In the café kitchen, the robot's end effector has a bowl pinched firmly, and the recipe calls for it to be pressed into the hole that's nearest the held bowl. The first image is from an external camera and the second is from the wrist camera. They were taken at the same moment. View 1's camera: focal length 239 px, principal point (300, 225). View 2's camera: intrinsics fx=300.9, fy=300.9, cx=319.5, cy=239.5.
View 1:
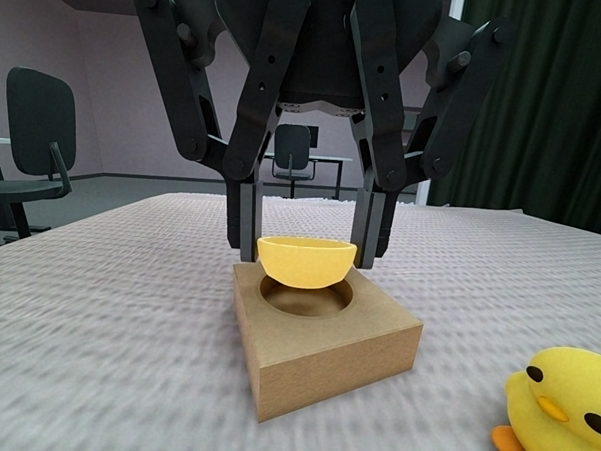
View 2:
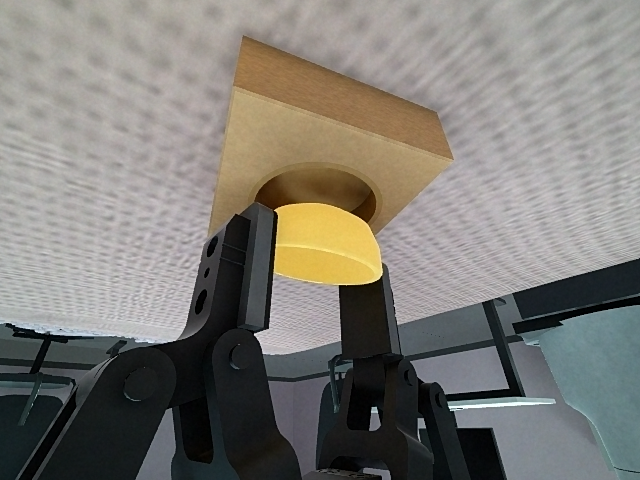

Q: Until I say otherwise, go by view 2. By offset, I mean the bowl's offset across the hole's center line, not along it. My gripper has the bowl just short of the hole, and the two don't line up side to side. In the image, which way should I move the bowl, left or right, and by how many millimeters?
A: Left, 2 mm
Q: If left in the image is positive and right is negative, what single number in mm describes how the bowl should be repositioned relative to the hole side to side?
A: +2 mm
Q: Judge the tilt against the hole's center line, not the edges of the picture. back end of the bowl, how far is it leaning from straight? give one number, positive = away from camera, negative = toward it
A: +10.5°
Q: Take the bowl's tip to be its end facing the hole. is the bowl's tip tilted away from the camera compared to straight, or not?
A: no
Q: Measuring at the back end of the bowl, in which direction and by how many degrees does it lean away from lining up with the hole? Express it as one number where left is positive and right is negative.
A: +10.7°
